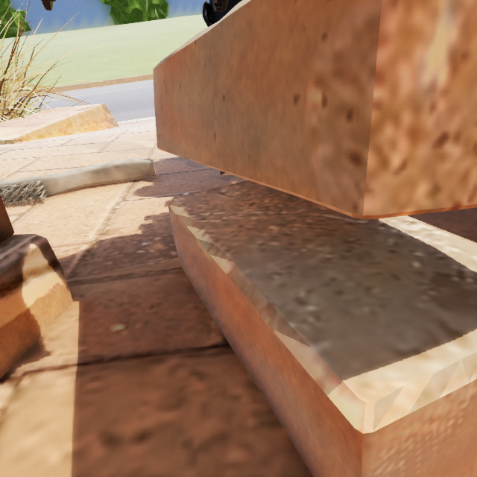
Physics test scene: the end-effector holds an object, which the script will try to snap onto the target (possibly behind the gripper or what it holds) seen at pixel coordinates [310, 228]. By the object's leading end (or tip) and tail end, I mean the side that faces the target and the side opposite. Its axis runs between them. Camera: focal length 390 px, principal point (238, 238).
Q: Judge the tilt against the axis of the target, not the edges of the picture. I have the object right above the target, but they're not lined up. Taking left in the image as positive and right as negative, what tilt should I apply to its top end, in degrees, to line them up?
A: 5°

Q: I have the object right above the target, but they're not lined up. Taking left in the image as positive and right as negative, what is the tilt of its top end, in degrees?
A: -5°

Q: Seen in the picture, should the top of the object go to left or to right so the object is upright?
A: left

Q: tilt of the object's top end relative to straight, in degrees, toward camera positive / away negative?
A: -9°

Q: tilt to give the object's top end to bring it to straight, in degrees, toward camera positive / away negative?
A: +9°
